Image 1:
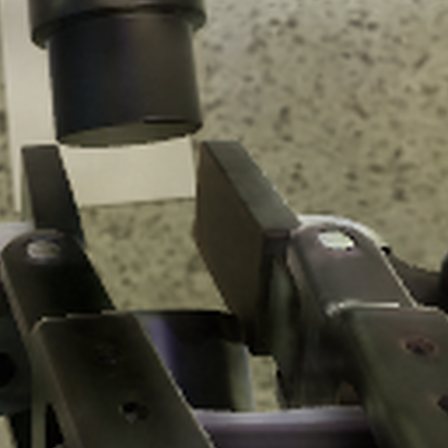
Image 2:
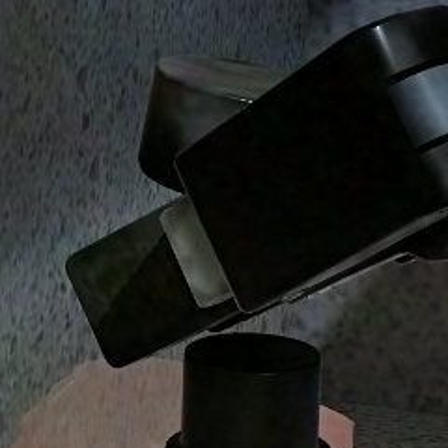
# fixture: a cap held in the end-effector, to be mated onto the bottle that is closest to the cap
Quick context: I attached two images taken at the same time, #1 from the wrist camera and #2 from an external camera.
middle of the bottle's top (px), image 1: (128, 136)
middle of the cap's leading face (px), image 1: (149, 321)
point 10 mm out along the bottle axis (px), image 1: (135, 196)
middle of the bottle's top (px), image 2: (253, 351)
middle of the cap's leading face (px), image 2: (220, 182)
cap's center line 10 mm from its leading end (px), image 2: (231, 128)
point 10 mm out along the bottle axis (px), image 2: (255, 296)
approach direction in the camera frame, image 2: [-0.03, 0.97, 0.24]
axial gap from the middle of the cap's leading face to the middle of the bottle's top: 30.0 mm
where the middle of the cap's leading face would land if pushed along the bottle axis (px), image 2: (213, 345)
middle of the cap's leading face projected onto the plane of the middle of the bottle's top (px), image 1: (130, 142)
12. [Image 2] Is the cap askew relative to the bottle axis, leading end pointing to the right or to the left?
left
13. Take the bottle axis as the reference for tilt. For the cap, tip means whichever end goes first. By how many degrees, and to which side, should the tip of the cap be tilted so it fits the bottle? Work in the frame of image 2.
9° to the right
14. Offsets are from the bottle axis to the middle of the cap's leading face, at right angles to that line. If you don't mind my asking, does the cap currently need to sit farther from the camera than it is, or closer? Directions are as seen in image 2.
closer
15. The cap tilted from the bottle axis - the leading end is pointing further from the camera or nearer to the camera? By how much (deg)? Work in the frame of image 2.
2° further
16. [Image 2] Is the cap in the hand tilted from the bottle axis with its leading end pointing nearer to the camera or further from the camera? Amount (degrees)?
2° further
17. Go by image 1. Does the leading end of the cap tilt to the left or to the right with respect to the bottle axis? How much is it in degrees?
1° right
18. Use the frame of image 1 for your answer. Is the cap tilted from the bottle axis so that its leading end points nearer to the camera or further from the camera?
further
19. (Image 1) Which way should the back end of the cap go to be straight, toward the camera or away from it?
Away from the camera, by 10°.
